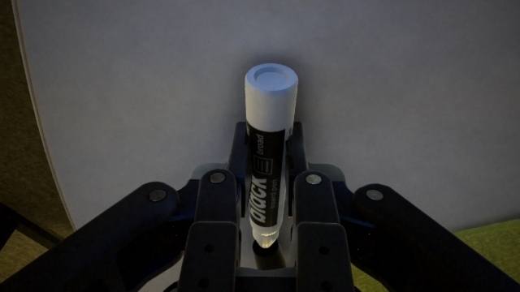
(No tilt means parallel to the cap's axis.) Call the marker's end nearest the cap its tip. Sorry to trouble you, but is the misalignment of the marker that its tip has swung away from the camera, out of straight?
Yes

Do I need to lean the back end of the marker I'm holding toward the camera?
No.

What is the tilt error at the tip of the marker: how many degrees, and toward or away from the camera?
5° away from the camera

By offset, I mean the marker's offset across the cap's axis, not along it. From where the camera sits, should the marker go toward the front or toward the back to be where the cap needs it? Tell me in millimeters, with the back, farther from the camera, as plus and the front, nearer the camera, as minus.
-1.4 mm

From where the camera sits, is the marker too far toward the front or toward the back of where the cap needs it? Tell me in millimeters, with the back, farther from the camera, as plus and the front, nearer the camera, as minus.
+1.4 mm

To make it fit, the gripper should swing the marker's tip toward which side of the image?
Right
